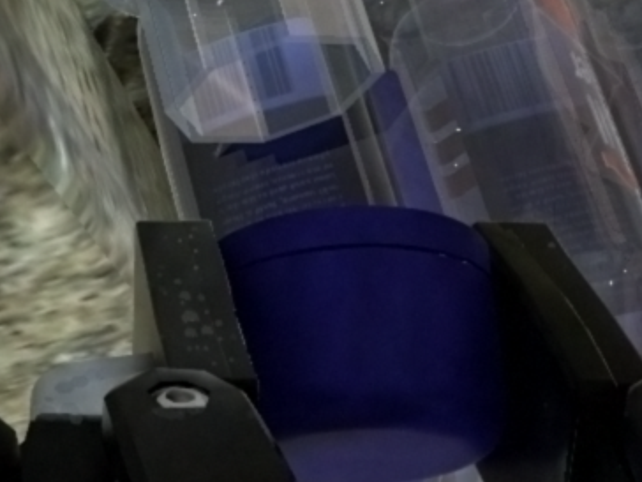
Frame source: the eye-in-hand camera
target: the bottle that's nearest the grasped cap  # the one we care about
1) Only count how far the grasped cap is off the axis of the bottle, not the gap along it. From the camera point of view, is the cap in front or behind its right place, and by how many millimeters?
Behind, 3.0 mm

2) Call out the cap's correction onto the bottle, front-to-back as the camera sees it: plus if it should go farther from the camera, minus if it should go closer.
-3.0 mm

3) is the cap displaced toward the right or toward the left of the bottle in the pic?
toward the right

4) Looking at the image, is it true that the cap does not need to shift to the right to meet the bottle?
Yes

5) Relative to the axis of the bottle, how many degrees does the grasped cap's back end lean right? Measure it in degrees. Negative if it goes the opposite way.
-11

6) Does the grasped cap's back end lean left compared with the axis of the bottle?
Yes
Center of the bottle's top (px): (275, 92)
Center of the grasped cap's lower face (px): (342, 261)
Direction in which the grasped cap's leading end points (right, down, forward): [-0.01, -0.91, 0.42]
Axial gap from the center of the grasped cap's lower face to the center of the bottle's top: 19.1 mm
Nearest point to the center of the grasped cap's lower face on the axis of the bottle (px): (324, 256)
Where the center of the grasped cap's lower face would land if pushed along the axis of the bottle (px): (294, 99)
